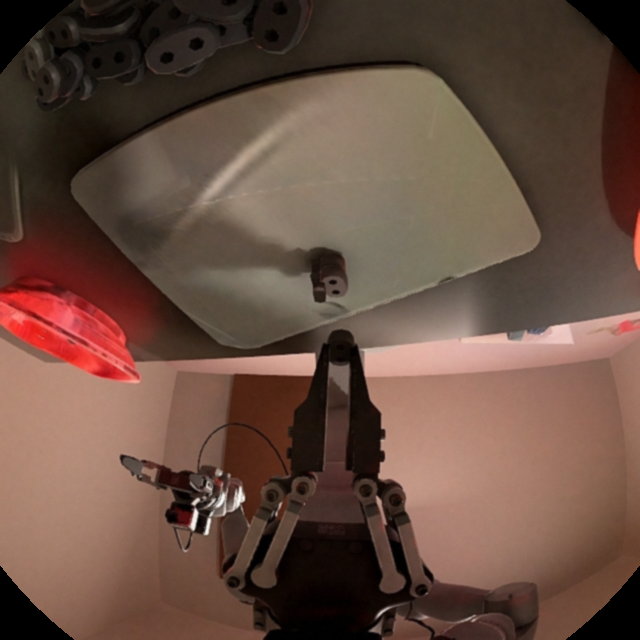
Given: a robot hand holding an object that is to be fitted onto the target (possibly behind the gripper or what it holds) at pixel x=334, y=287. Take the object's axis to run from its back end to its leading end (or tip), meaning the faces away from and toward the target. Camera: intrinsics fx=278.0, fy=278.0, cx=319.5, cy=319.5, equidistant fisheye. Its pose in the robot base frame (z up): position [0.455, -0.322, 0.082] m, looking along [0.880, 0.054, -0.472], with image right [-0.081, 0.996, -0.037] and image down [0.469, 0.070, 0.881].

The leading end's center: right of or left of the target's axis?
Right

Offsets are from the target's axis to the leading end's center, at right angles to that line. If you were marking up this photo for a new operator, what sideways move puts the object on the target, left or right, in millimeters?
Left, 3.4 mm

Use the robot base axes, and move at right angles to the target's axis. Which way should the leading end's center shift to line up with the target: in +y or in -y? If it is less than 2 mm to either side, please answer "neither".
-y

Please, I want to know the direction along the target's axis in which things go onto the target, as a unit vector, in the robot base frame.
[0.00, 0.00, -1.00]

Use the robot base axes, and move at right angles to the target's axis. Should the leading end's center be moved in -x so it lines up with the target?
Yes

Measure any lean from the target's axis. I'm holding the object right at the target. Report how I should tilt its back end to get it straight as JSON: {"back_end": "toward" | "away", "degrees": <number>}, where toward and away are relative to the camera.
{"back_end": "away", "degrees": 20}

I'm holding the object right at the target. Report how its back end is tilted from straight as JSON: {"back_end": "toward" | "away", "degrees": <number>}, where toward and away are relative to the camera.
{"back_end": "toward", "degrees": 20}

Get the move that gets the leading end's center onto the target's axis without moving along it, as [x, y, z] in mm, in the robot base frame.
[-11.5, -5.0, 0.0]

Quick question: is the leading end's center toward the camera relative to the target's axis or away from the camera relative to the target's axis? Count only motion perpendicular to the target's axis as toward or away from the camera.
Away

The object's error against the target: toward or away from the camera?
Away
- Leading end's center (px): (340, 342)
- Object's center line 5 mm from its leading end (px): (340, 350)
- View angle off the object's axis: 47°
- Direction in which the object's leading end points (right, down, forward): [0.07, -0.67, 0.74]

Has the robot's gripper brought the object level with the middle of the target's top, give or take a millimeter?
No
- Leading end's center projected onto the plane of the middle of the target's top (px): (340, 300)
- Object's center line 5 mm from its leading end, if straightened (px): (340, 352)
